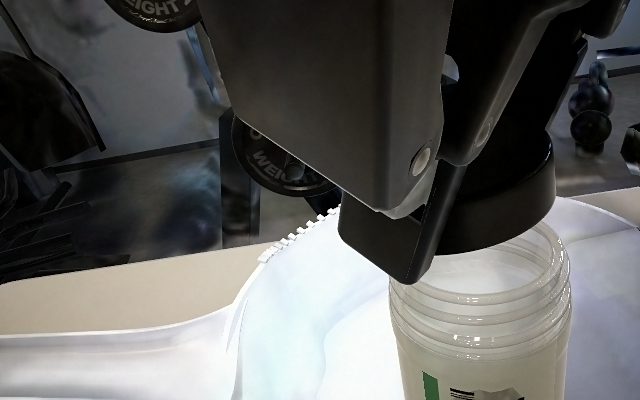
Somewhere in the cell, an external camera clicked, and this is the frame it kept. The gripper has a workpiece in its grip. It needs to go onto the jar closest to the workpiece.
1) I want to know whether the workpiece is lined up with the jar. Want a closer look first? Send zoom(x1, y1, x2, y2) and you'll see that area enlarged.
zoom(290, 50, 640, 400)
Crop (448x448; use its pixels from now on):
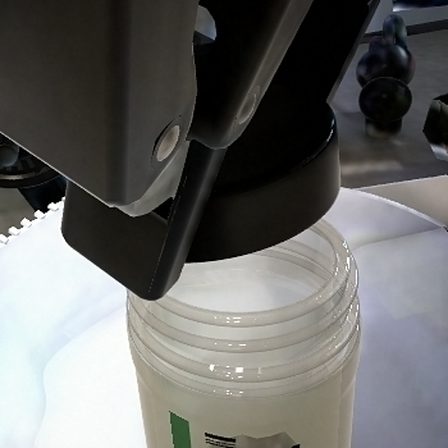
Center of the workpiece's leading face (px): [201, 189]
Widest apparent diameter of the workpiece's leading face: 265 px
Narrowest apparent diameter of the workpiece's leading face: 127 px
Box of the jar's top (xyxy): [128, 193, 351, 319]
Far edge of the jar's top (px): [230, 193]
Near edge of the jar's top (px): [240, 321]
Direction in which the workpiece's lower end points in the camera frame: [0.25, 0.86, 0.45]
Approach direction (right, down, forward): [0.17, 0.85, 0.49]
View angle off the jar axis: 54 deg
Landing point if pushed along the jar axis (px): [205, 244]

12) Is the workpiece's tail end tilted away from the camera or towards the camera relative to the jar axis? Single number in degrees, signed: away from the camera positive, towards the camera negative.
1

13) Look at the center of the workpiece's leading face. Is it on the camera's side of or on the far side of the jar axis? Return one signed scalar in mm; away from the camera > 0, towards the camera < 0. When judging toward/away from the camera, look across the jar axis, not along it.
1.8

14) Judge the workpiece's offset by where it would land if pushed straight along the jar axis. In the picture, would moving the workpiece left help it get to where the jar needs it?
No

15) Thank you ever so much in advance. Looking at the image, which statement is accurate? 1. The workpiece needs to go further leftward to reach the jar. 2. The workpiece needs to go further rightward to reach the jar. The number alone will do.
2

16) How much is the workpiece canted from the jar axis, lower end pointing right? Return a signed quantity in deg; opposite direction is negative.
5
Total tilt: 5 deg
